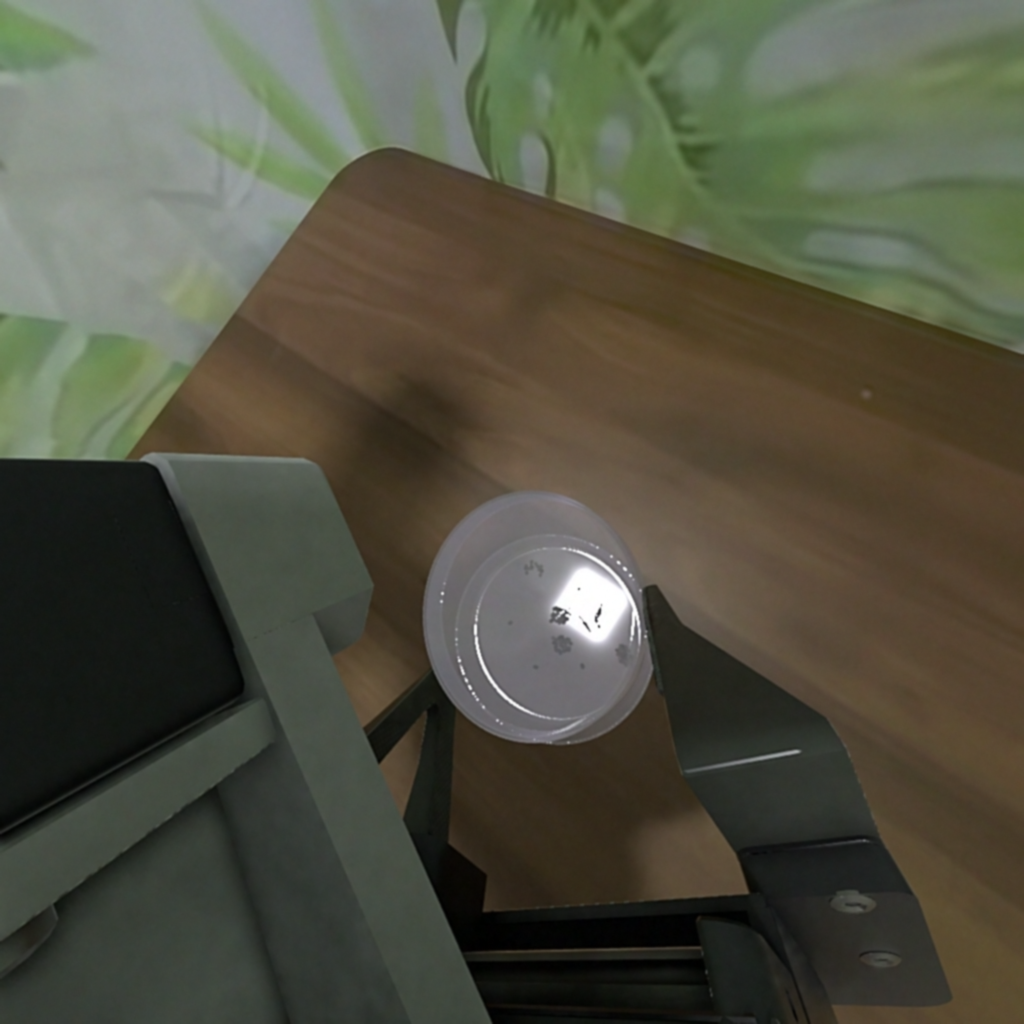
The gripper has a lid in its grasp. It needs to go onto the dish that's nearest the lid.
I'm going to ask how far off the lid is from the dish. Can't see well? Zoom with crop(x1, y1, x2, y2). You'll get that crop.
crop(340, 400, 740, 800)
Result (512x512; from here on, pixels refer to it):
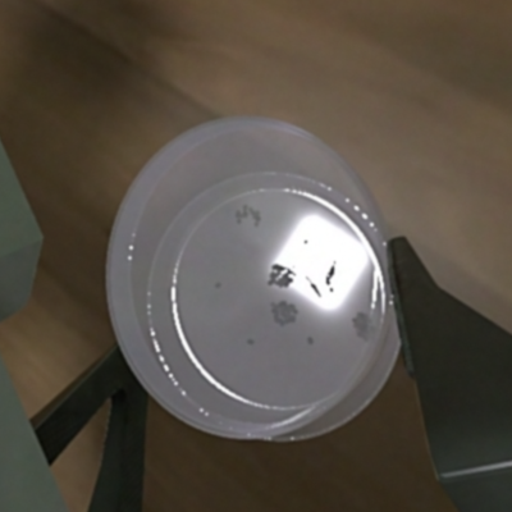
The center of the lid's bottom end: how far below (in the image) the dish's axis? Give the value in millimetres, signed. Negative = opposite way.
-11.9
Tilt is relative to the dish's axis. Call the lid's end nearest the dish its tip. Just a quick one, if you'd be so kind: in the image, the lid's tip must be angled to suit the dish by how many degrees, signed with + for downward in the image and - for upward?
-3°
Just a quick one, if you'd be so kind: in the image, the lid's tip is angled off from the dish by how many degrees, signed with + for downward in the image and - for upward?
+3°
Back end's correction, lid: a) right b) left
a
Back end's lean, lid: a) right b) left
b
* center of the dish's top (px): x=268, y=298
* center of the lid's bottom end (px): x=243, y=264
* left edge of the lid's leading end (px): x=128, y=264
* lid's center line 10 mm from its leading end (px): x=229, y=263
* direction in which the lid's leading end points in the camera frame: [0.47, 0.23, 0.85]
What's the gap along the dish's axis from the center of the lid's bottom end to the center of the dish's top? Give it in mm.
Unclear from nearly end-on: probably 2 to 21 mm. A side view would help.
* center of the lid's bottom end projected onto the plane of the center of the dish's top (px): x=251, y=262
